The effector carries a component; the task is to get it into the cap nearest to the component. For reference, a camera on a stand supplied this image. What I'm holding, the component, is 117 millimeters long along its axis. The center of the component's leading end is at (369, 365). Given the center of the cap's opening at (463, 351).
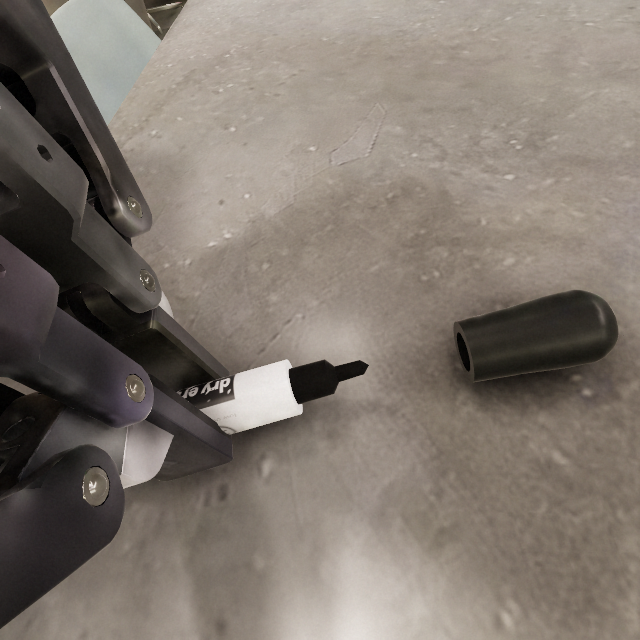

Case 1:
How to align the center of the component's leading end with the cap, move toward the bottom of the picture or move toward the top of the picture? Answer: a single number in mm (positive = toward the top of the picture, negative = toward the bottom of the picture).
-1.9

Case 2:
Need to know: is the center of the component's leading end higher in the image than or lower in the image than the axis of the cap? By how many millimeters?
1.9 mm higher

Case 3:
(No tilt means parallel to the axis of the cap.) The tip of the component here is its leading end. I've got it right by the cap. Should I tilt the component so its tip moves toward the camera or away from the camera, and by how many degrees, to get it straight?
Tip toward the camera, 3°
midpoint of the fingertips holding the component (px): (199, 424)
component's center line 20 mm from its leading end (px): (297, 385)
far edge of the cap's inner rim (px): (459, 352)
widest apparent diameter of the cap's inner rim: 41 px
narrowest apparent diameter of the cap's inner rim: 8 px
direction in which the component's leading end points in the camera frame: [0.96, -0.28, -0.06]
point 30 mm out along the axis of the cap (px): (351, 376)
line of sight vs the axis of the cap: 79°

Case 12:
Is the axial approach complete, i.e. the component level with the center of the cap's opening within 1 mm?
no
